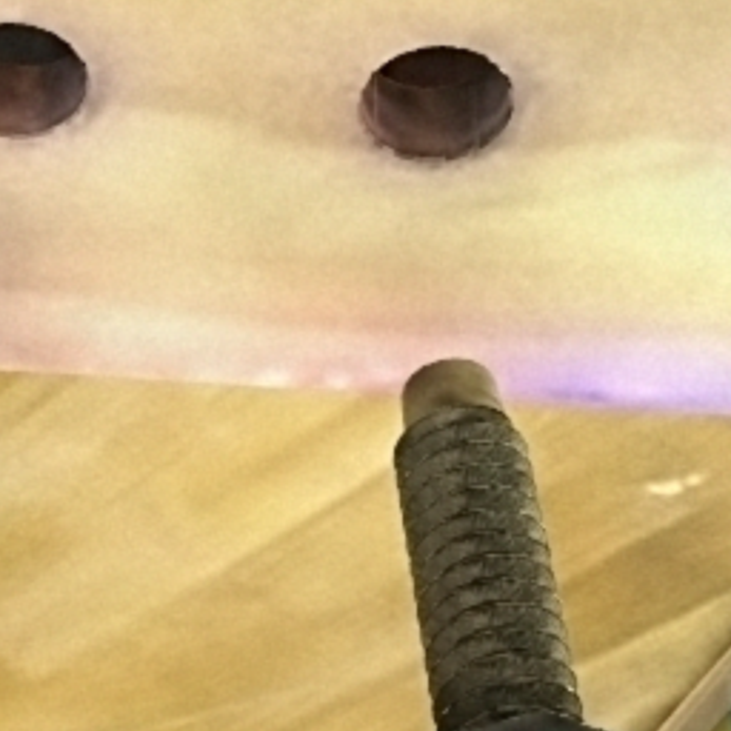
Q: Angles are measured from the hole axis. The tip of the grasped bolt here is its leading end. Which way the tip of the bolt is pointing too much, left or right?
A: It points too much to the left.
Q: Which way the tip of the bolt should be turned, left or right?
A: It should be turned to the right.
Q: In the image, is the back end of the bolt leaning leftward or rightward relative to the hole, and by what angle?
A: Rightward, 6°
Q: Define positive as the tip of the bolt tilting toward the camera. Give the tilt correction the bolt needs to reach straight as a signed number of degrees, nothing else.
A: 2
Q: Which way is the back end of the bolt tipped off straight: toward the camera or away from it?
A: The back end is tipped toward the camera.
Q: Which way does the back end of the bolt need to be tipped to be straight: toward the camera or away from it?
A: The back end needs to be tipped away from the camera.
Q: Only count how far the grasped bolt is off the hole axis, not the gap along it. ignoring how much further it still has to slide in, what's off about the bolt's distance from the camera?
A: it's too far
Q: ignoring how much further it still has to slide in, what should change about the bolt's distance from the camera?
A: make it closer
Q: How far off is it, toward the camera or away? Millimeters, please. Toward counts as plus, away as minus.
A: -2.1 mm
